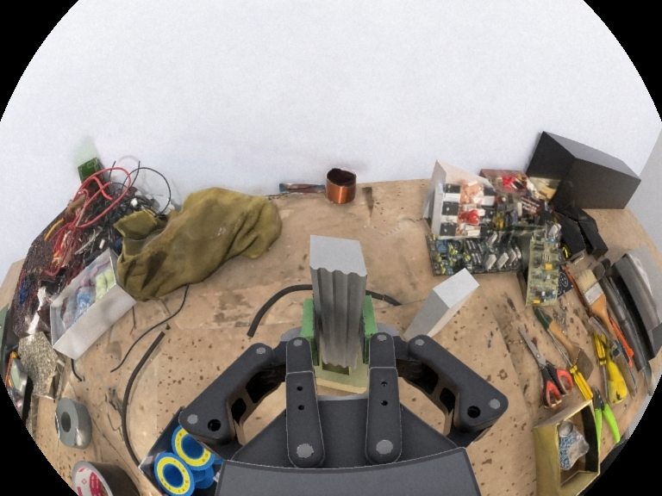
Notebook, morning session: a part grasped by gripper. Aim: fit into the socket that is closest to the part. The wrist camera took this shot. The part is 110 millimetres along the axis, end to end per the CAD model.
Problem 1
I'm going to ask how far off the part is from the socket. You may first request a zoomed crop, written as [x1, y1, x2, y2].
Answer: [240, 210, 420, 390]
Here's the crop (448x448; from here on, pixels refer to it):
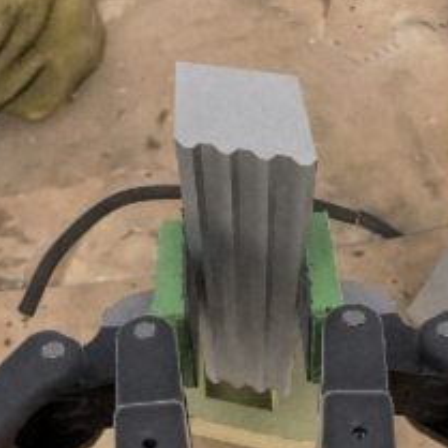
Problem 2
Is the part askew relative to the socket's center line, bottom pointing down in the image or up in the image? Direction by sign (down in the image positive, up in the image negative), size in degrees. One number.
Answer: 12
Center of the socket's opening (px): (235, 365)
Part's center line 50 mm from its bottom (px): (242, 272)
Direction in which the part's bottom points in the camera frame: [0.03, 0.78, 0.62]
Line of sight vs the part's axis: 27°
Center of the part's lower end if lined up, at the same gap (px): (234, 354)
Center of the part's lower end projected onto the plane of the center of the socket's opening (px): (245, 364)
